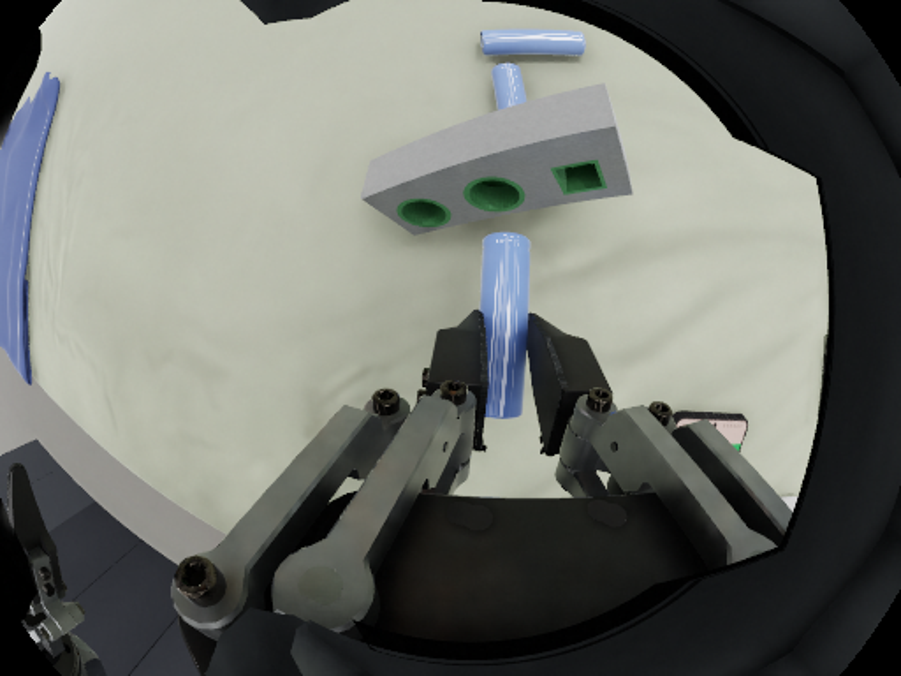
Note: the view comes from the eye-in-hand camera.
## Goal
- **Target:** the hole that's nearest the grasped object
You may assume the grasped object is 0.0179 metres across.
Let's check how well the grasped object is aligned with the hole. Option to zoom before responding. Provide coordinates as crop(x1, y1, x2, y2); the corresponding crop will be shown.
crop(340, 140, 660, 460)
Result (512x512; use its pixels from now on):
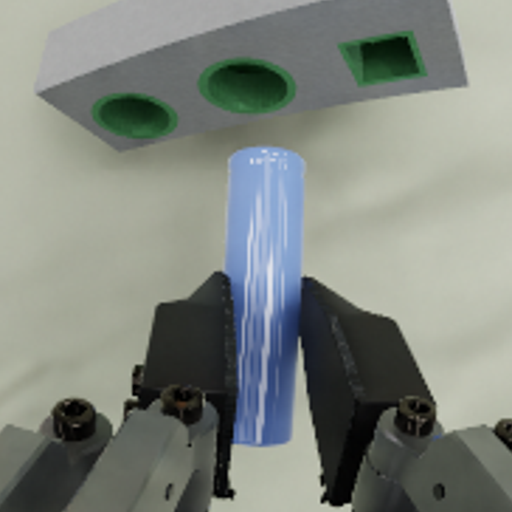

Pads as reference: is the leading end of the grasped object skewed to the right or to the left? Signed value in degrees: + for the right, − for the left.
0

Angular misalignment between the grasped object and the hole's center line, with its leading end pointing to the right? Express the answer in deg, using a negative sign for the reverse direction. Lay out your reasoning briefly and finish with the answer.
Leading end at (266, 158)
50 mm back along its center line: (257, 374)
If it were straight, that would be at (253, 372)
The difference has a component of 4.6 px to the right
At about 4.58 px/mm, that's 4.6 / 4.58 = 1.0 mm
Its back end leans asin(1.0 / 50) = 1° that way, so its leading end points to the left
=> -1

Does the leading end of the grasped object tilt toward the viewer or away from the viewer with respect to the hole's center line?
Toward

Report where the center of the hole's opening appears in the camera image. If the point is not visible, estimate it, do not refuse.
(247, 87)

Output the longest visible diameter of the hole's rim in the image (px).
81

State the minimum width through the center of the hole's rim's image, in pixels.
46

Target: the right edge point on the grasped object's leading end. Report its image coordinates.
(304, 160)

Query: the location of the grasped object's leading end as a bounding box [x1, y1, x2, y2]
[228, 144, 304, 169]

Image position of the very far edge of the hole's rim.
(246, 109)

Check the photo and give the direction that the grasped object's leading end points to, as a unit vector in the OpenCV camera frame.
[0.06, -1.00, 0.04]

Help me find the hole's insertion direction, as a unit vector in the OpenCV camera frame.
[0.10, -0.97, 0.21]

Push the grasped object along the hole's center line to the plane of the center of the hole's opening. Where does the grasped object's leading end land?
(269, 89)
